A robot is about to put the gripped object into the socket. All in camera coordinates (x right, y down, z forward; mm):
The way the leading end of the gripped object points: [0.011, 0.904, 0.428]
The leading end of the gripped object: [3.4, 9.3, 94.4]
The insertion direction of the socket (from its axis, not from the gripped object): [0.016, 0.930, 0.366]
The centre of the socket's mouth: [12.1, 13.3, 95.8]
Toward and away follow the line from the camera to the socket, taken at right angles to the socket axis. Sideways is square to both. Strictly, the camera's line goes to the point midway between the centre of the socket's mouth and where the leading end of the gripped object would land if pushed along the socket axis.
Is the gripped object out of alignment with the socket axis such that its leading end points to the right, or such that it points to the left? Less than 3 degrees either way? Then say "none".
none
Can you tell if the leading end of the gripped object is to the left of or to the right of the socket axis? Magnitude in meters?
0.009 m left
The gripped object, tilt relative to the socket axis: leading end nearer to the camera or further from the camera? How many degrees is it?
4 degrees further
